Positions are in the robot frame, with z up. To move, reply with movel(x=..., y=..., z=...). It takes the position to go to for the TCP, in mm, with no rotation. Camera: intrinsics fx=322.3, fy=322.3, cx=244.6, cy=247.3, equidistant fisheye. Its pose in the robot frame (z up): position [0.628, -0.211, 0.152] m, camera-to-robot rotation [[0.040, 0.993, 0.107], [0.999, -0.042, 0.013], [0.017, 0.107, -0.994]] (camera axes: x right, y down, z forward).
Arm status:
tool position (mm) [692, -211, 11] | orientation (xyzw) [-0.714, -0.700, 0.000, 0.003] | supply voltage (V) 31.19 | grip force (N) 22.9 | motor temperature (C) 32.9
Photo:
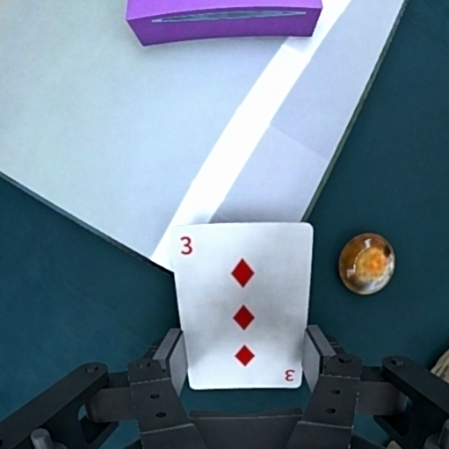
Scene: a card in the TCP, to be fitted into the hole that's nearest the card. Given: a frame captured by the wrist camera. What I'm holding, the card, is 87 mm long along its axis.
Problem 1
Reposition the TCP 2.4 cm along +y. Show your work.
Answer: Now at [692, -211, 11]
Move by [0, 24, 0]
x: 692 + 0 = 692
y: -211 + 24 = -187
z: 11 + 0 = 11
Answer: movel(x=692, y=-187, z=11)
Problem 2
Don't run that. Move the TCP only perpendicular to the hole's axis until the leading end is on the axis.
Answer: movel(x=692, y=-213, z=13)
